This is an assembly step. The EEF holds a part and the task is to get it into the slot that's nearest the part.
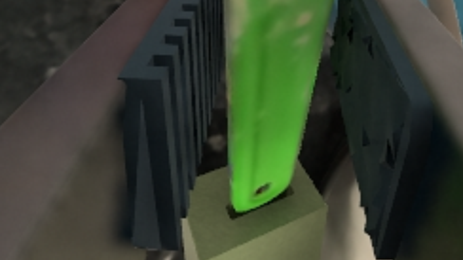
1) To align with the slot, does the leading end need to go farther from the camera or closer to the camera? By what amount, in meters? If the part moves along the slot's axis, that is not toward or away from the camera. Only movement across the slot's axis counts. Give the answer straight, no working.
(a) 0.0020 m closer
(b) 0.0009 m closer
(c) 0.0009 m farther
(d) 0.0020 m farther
d
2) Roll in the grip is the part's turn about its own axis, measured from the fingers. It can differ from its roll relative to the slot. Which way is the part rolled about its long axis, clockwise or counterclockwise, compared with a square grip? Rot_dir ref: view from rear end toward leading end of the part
Counterclockwise
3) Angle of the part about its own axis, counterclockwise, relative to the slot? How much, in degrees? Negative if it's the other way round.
2.2
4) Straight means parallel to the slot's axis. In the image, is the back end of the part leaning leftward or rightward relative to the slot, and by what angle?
Rightward, 1.7°
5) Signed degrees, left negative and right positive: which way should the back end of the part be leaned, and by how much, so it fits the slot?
-1.7°
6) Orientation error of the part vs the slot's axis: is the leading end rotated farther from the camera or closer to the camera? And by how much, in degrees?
Farther, 14.2°
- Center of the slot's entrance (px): x=260, y=199
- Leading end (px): x=261, y=199
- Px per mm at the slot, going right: 3.1
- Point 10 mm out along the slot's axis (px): x=261, y=178
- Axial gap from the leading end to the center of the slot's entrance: 0.0027 m
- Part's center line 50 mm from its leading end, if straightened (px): x=266, y=70
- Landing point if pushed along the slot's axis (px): x=261, y=205
